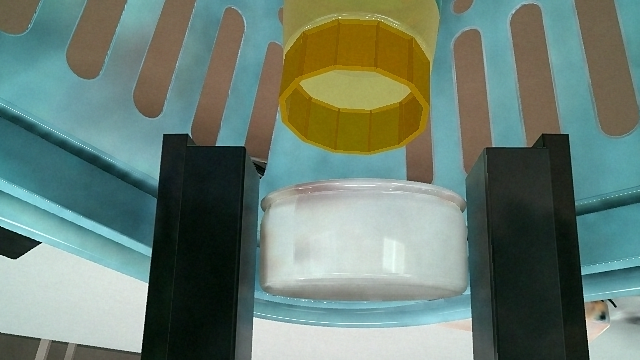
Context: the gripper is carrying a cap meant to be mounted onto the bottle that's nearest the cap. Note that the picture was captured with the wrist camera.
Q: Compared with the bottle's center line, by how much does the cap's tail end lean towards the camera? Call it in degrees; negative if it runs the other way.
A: -15

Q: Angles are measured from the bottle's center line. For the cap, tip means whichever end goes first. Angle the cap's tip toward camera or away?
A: away

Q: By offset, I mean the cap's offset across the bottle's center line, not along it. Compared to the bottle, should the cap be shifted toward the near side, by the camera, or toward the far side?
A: Toward the far side, 4.5 mm.

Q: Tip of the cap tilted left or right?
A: Left
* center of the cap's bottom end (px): x=362, y=204
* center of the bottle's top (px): x=353, y=114
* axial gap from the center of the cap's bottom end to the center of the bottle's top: 24.3 mm
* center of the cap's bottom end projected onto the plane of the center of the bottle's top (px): x=368, y=103
